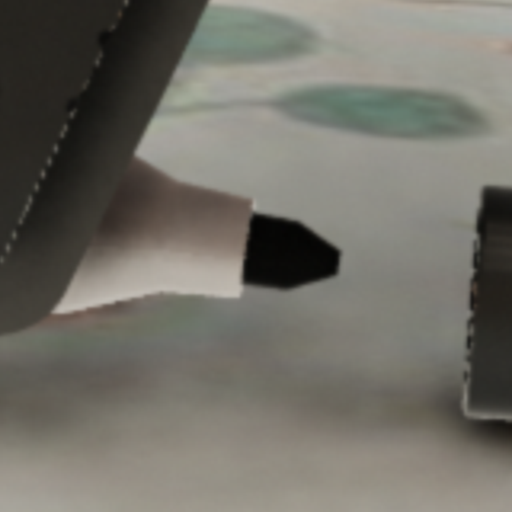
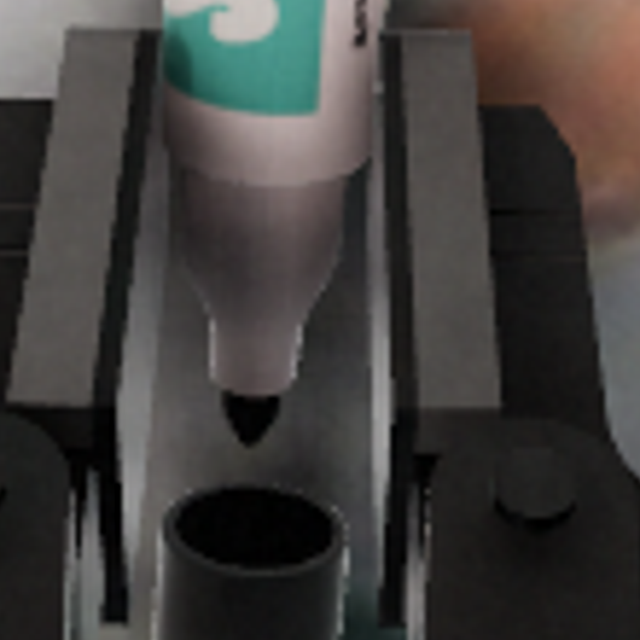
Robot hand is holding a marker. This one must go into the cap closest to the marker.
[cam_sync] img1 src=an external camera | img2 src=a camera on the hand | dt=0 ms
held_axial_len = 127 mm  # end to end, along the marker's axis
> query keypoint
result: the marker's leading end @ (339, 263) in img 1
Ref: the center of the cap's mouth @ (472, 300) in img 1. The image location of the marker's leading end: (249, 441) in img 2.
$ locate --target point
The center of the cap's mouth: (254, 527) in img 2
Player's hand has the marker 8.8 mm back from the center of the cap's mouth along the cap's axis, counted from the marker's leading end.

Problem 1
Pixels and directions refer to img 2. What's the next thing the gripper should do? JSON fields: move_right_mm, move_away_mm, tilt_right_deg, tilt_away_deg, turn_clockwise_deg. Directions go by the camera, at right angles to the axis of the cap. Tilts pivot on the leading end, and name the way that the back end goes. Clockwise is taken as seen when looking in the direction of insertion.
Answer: {"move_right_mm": 1.0, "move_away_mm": 2.2, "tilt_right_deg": 1, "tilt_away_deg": 5, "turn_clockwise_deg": 0}
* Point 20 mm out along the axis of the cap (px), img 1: (165, 277)
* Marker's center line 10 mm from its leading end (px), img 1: (184, 238)
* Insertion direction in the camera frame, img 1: [1.00, 0.08, 0.05]
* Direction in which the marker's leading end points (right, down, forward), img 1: [0.98, 0.16, 0.09]
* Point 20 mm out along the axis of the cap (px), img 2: (272, 299)
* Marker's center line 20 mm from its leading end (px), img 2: (262, 214)
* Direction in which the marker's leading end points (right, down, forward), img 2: [-0.07, 0.92, 0.38]
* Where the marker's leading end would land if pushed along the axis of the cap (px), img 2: (241, 540)
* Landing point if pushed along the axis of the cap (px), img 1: (474, 273)
